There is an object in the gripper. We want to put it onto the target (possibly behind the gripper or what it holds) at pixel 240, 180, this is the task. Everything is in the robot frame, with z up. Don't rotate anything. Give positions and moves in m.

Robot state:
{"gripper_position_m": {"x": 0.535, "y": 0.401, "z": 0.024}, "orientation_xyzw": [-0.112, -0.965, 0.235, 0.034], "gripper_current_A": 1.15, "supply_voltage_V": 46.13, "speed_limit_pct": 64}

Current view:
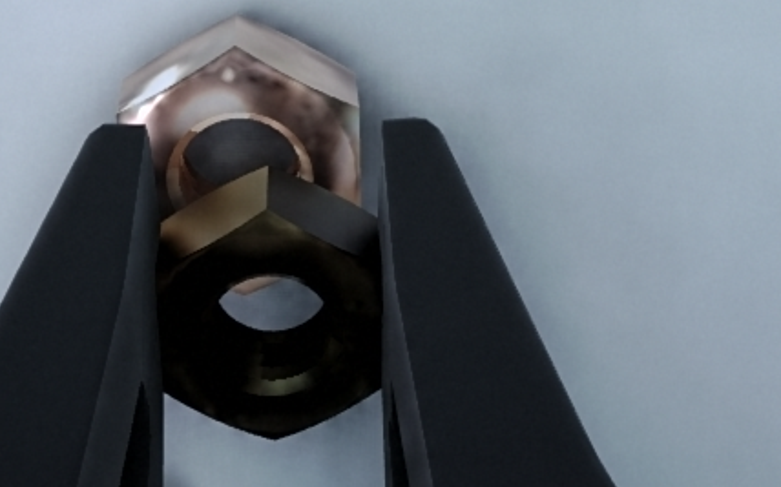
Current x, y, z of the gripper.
{"x": 0.535, "y": 0.401, "z": 0.024}

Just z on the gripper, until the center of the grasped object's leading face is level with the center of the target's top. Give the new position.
{"x": 0.535, "y": 0.401, "z": 0.021}

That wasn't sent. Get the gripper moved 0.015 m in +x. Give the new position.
{"x": 0.550, "y": 0.401, "z": 0.024}
